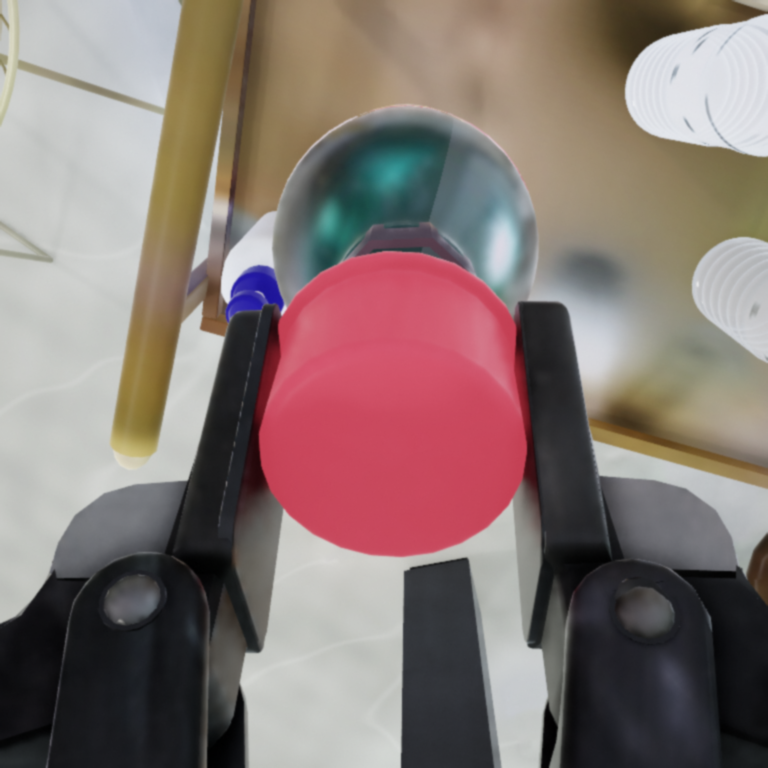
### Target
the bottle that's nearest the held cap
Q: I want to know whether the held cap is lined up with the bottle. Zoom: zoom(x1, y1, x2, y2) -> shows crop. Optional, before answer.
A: zoom(180, 130, 620, 570)
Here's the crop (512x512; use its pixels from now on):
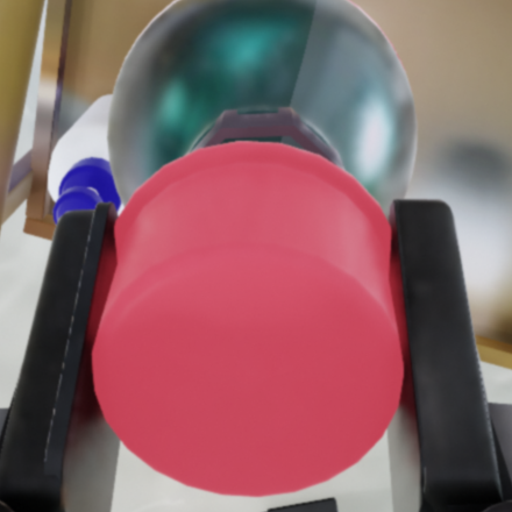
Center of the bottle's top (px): (261, 213)
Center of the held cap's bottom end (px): (252, 274)
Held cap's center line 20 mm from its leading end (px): (246, 382)
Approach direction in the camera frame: [0.03, -0.34, 0.94]
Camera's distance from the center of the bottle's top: 13.3 cm
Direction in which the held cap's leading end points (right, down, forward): [0.04, -0.53, 0.84]
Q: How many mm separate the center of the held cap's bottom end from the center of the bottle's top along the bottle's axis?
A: Unclear when looking along the axis: probably 23 to 38 mm. A look from the side would help.
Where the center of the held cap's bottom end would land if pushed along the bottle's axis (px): (256, 213)
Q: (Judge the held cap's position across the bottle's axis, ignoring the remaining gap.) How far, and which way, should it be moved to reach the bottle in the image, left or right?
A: 1 mm right
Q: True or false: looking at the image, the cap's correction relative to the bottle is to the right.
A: True
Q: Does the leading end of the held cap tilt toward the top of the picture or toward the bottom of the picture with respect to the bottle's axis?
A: Up
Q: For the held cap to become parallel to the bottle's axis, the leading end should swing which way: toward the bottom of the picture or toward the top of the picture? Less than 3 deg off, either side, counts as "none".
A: Down
